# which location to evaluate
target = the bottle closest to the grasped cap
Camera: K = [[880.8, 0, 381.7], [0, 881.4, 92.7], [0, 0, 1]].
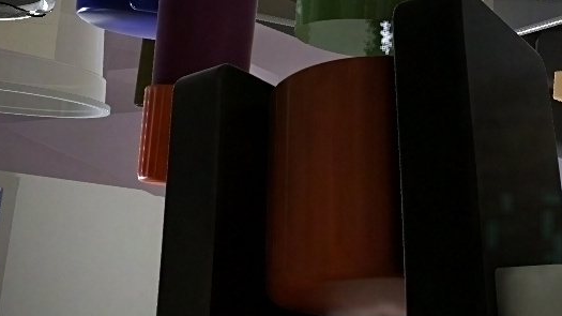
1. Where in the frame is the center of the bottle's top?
[386, 43]
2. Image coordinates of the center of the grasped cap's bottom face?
[377, 101]
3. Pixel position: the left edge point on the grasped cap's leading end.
[269, 102]
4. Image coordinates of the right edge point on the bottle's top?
[480, 50]
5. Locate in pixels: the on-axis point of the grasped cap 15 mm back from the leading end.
[380, 233]
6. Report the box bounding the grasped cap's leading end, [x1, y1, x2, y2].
[268, 52, 485, 141]
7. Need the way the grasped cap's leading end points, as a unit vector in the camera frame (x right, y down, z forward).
[-0.03, -0.91, 0.41]
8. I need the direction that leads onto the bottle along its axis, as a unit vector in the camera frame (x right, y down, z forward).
[0.08, -0.98, 0.16]
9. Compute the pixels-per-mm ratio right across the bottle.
9.0
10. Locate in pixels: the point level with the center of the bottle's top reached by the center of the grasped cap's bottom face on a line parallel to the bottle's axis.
[381, 45]
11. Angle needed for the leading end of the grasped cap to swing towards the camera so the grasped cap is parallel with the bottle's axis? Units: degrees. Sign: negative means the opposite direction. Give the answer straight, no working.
15
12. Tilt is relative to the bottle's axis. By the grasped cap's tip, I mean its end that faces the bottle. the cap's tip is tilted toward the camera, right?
no
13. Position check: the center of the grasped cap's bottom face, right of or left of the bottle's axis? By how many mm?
0.5 mm left
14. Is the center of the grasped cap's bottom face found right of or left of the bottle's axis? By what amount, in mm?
0.5 mm left
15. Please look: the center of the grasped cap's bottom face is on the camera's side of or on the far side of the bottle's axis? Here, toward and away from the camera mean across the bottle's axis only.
far side
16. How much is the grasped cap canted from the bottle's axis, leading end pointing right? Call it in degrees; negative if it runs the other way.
-6
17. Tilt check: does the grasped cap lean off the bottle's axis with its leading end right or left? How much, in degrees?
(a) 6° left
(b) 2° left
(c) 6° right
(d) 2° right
a
